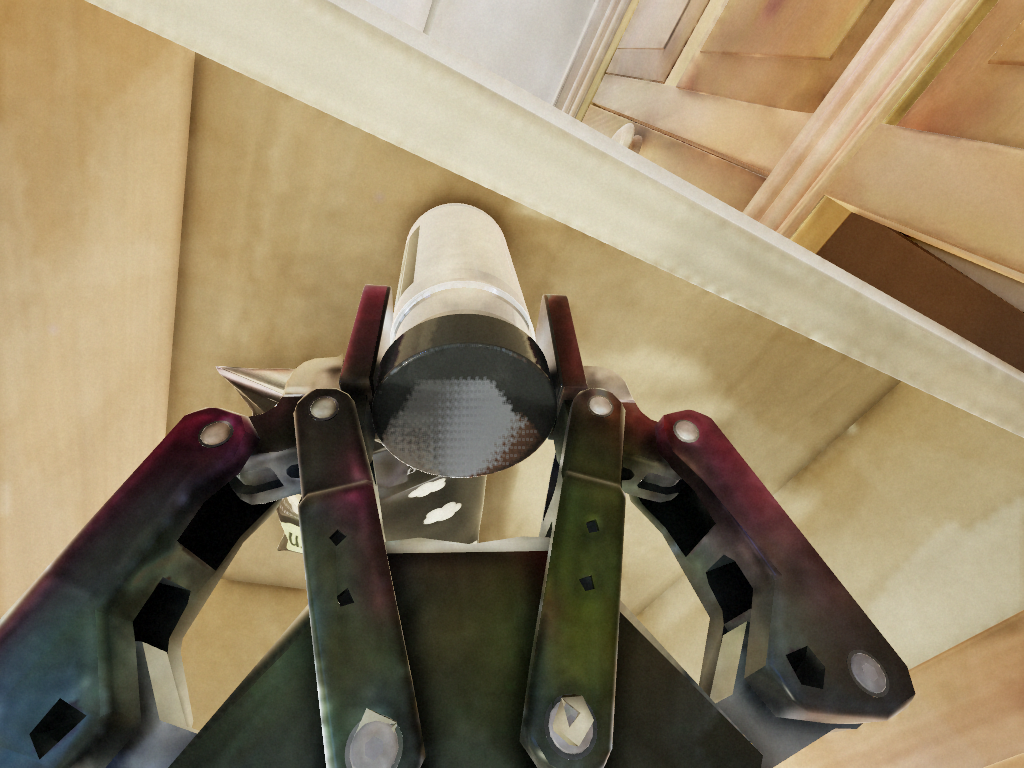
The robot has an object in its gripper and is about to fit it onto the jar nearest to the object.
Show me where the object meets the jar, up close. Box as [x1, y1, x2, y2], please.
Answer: [340, 210, 630, 500]
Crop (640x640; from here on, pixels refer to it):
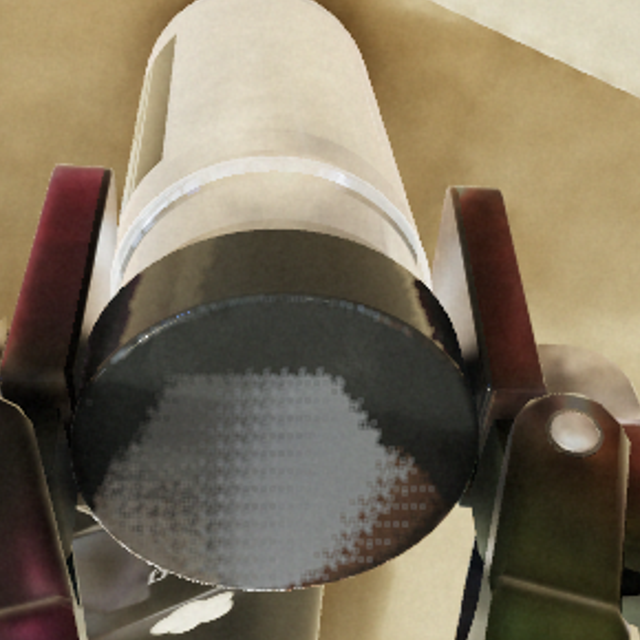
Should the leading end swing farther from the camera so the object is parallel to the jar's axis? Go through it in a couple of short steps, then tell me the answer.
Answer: If it were straight, the object would be seen about 37° from end-on
It's seen about 40° from end-on
Its back end leans 40 - 37 = 3° farther from the camera, so its leading end points closer to the camera
Final answer: Yes
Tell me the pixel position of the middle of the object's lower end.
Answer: [276, 389]
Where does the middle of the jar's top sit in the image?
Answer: [277, 363]
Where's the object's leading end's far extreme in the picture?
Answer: [282, 518]
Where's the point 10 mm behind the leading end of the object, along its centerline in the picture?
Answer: [279, 448]
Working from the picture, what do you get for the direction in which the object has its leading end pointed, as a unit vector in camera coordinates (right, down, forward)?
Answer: [-0.11, -0.64, 0.76]
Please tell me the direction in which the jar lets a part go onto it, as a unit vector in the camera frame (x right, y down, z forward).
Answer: [-0.11, -0.59, 0.80]
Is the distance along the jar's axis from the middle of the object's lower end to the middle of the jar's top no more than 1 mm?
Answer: No
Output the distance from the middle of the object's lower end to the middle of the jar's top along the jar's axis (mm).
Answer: 5.2 mm
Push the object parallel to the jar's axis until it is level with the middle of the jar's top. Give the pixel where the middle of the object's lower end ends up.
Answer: [274, 364]
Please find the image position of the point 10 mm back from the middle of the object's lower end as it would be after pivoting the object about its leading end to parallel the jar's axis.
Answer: [278, 443]
